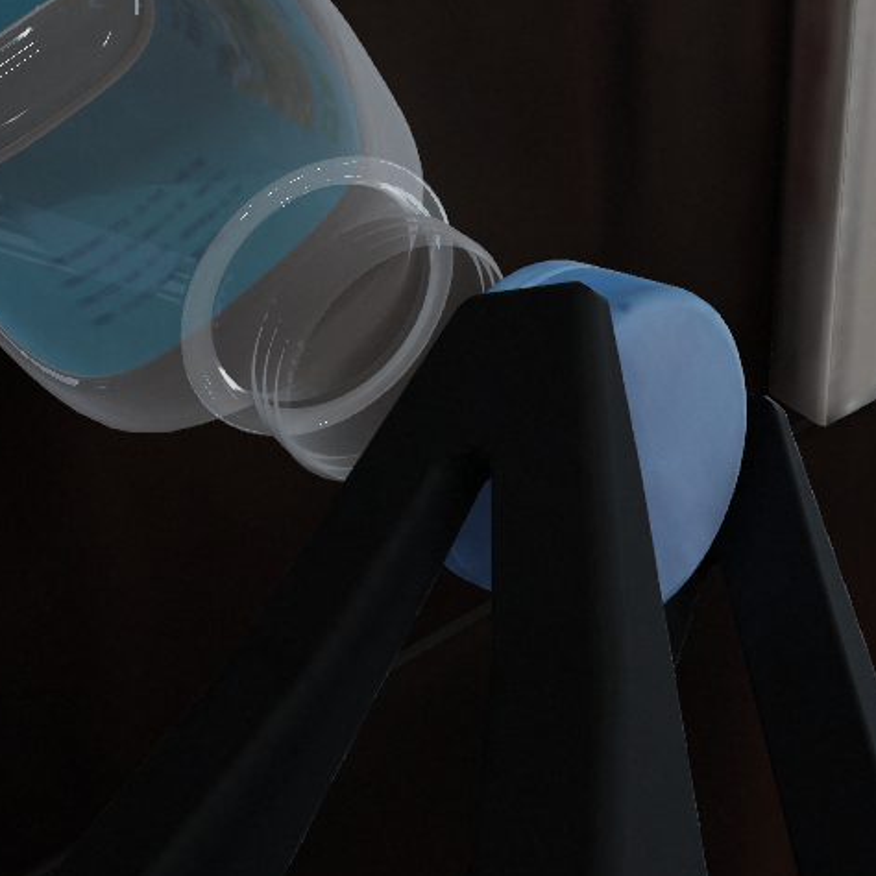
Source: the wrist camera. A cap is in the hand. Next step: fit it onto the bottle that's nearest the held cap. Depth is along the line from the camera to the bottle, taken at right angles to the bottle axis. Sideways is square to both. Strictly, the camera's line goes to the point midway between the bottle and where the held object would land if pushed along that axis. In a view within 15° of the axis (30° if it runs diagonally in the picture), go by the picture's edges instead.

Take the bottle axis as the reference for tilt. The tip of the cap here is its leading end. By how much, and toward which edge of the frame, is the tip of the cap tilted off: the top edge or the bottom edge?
12.9° toward the bottom edge

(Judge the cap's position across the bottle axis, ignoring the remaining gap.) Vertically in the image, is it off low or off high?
High

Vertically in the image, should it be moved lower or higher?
Lower

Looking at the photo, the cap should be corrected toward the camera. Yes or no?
Yes

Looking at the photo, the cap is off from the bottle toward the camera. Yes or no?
No

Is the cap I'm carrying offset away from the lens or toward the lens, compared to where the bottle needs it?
It's offset away from the lens.
